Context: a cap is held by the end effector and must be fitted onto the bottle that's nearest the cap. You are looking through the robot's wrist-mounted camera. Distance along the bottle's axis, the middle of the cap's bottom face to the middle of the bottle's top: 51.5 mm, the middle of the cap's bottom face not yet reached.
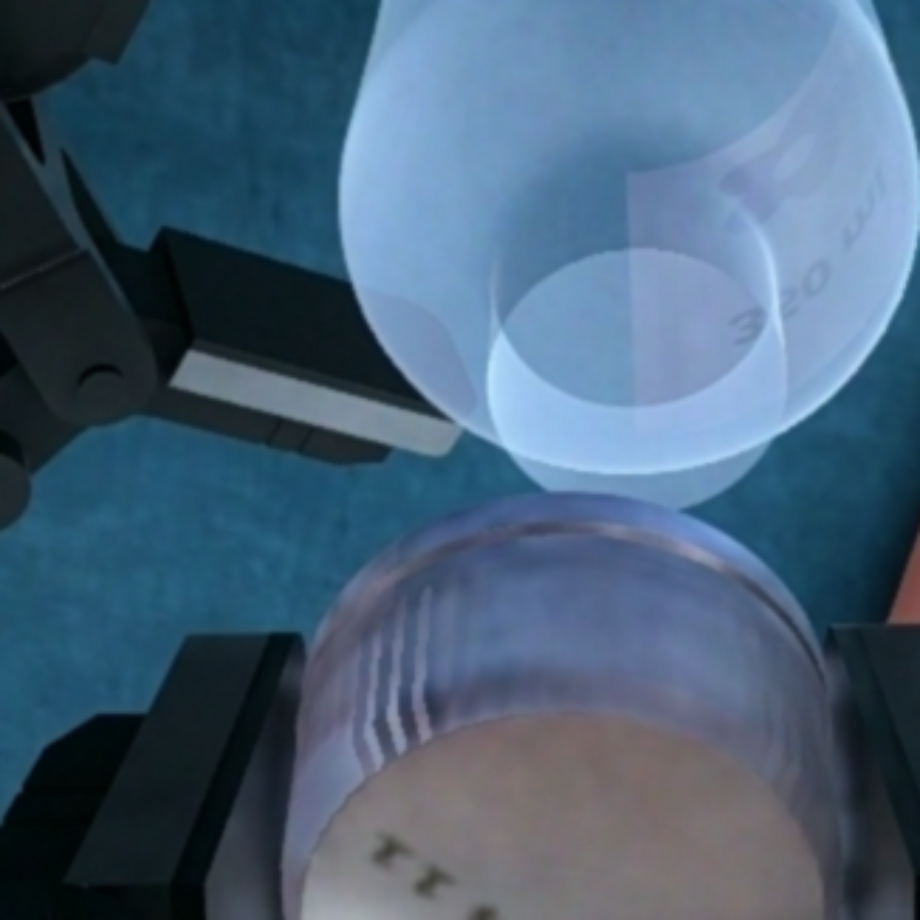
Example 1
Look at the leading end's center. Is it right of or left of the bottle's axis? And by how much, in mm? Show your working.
Leading end at [565, 709], bottle at [637, 385]
Gap along the axis ≈ 51.5 mm
Pushed straight on, it lands at [561, 334]
Its miss has a component of 73.6 px left
Scale that way ≈ 12.08 px/mm
Offset = 73.6 / 12.08 = 6.1 mm
Answer: left, 6.1 mm
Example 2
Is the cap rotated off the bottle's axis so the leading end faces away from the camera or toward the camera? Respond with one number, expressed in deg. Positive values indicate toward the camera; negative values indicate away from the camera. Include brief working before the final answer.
If it were straight, the cap would be seen about 36° from end-on
It's seen about 40° from end-on
Its back end leans 40 - 36 = 4° away from the camera, so its leading end points toward the camera
Answer: 4
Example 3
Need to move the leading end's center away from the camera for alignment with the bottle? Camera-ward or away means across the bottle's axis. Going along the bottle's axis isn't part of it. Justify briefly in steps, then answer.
Leading end at [565, 709], bottle at [637, 385]
Gap along the axis ≈ 51.5 mm
Pushed straight on, it lands at [561, 334]
Its miss has a component of 54.2 px toward the camera
Scale that way ≈ 10.76 px/mm
Offset = 54.2 / 10.76 = 5.0 mm
Answer: yes
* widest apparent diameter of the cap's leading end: 526 px
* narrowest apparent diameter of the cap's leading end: 417 px
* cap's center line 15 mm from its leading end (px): [565, 882]
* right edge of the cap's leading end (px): [828, 699]
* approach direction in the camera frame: [-0.02, -0.37, 0.93]
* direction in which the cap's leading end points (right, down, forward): [-0.02, -0.43, 0.90]
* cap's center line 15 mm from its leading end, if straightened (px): [566, 868]
